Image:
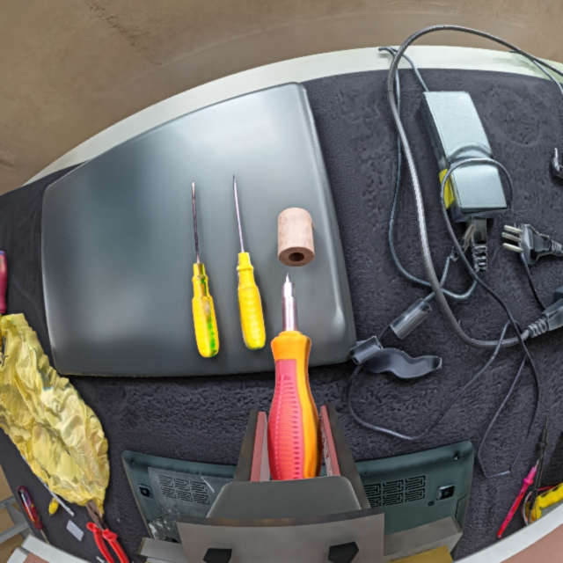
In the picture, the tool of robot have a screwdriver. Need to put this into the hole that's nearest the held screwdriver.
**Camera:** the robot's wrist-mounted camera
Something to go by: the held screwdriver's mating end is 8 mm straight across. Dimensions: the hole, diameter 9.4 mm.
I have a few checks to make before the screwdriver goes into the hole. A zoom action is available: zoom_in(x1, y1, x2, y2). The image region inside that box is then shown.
zoom_in(230, 230, 330, 330)
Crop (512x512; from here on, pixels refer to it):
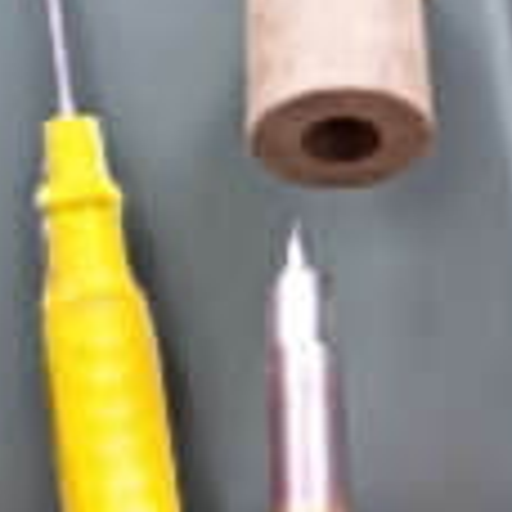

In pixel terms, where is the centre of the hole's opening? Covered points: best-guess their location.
[341, 140]

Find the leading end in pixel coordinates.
[296, 219]

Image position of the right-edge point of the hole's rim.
[383, 139]

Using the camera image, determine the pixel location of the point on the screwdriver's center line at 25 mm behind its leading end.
[307, 438]

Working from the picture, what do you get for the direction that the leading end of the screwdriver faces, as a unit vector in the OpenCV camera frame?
[-0.03, -0.88, 0.48]

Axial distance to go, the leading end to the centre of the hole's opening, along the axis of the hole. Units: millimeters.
12.3 mm

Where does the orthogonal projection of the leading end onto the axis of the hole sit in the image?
[345, 234]

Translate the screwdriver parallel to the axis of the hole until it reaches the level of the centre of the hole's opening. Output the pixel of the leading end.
[293, 124]

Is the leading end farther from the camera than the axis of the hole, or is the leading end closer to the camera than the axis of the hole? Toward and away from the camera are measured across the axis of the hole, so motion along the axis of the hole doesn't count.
closer

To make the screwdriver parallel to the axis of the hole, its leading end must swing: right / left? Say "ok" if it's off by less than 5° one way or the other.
ok

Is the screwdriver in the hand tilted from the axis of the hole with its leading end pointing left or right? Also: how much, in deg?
left, 1°

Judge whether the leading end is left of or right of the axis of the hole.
left

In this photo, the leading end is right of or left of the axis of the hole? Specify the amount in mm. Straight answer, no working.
left, 5.2 mm

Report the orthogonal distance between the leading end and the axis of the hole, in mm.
6.3 mm
